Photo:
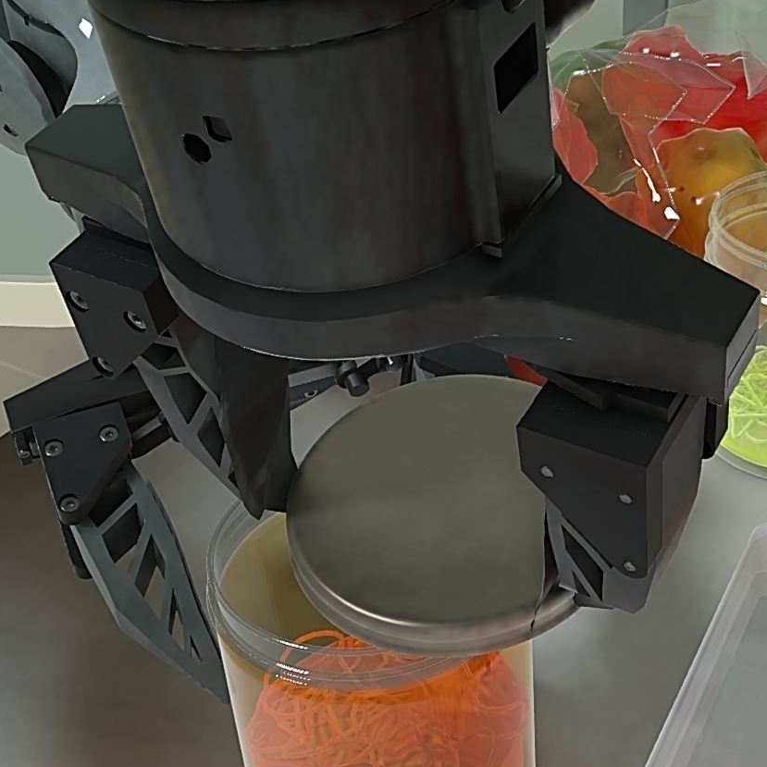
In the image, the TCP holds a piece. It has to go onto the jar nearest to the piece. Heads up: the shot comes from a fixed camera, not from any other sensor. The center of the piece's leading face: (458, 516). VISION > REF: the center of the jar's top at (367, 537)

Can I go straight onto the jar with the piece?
Not yet. Tilt the piece's top 4° right and 10° to the far side, pivoting on its bottom. Shift the piece 23 mm left and 9 mm to the far side. Then push it straight on.
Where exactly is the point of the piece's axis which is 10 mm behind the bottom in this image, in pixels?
(453, 489)
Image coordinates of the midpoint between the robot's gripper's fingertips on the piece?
(416, 575)
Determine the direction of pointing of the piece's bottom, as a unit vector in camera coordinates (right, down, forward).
[0.07, 0.70, 0.71]
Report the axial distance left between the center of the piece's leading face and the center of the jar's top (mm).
12 mm
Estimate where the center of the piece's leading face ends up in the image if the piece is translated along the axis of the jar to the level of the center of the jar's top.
(460, 553)
